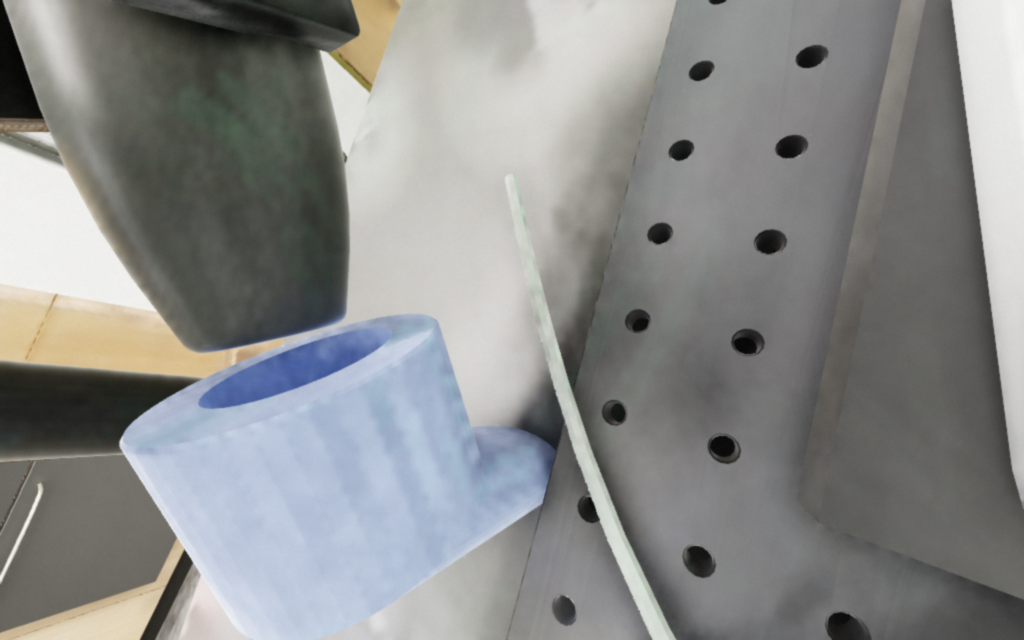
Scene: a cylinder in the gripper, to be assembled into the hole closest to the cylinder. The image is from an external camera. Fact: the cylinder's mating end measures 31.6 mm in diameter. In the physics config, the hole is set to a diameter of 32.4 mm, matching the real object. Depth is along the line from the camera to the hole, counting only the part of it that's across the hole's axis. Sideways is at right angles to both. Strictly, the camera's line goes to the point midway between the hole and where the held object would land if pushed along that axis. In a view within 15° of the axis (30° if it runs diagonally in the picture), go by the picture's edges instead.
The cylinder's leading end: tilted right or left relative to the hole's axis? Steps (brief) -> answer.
Leading end at x=276, y=337
50 mm back along its center line: x=195, y=51
If it were straight, that would be at x=136, y=27
The difference has a component of 49.7 px right
At about 8.01 px/mm, that's 49.7 / 8.01 = 6.2 mm
Its tail end leans asin(6.2 / 50) = 7° that way, so its leading end points left
Answer: left

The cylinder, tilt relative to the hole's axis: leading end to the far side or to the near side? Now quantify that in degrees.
6 degrees to the near side

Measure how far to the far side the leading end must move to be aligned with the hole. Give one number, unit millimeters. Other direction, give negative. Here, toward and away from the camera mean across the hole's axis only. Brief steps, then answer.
Leading end at x=276, y=337, hole at x=305, y=360
Gap along the axis ≈ 5.4 mm
Pushed straight in, it lands at x=288, y=363
Its miss has a component of 3.4 px to the far side
Scale that way ≈ 1.1 px/mm
Offset = 3.4 / 1.1 = 3.1 mm
Answer: -3.1

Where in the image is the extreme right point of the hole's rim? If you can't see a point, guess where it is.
x=388, y=329

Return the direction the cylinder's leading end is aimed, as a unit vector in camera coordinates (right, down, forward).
[0.19, 0.97, 0.13]

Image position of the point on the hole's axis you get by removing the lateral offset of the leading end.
x=293, y=333
